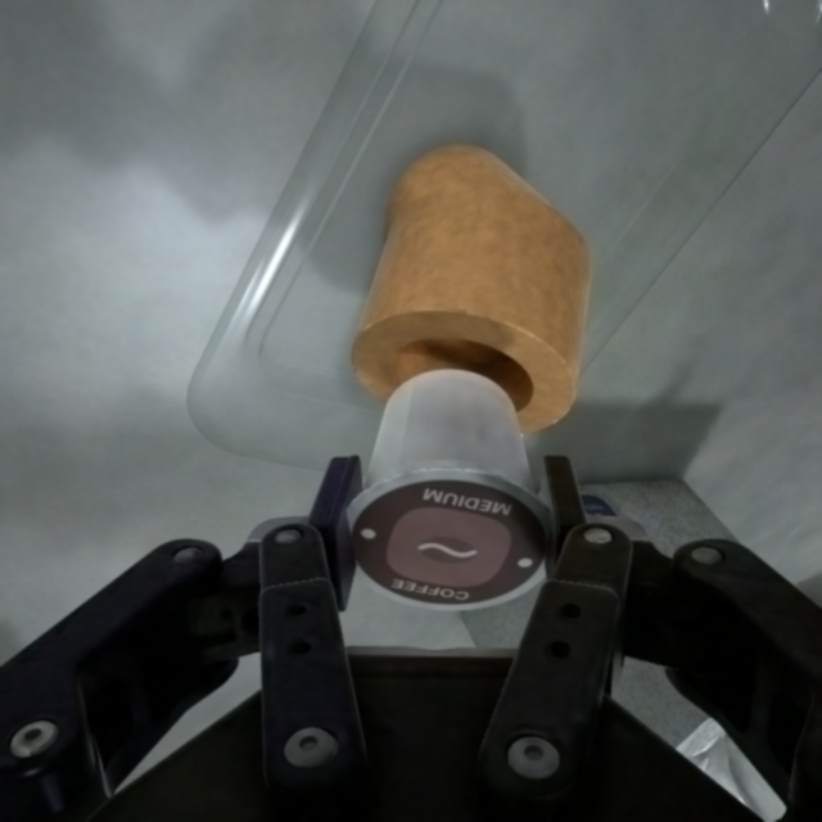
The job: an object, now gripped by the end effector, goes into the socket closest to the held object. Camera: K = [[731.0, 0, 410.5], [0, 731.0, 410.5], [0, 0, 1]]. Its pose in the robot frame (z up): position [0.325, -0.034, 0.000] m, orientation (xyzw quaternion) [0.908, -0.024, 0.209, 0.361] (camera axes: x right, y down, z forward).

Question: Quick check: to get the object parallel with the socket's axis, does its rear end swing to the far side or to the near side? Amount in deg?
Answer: Far side, 20°
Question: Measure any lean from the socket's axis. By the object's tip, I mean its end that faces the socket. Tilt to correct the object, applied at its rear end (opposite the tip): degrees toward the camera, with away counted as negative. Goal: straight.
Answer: -20°
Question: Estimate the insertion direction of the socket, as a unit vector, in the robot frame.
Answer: [0.54, 0.33, -0.77]
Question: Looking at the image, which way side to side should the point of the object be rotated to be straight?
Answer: Right
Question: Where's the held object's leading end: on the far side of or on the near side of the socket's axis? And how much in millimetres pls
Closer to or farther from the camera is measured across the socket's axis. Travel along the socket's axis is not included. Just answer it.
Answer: 0 mm
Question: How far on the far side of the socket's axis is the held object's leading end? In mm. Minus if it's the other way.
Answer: 0
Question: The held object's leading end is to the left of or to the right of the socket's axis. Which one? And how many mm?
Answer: 0 mm
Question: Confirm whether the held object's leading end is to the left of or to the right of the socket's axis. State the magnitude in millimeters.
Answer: 0 mm
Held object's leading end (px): [449, 420]
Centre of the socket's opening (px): [460, 381]
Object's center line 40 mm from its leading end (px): [447, 534]
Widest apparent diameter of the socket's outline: 146 px
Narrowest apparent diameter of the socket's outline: 78 px
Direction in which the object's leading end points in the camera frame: [0.05, -0.65, 0.75]
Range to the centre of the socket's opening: 20.7 cm
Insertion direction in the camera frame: [0.22, -0.85, 0.48]
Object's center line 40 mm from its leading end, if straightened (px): [418, 558]
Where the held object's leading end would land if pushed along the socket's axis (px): [458, 380]
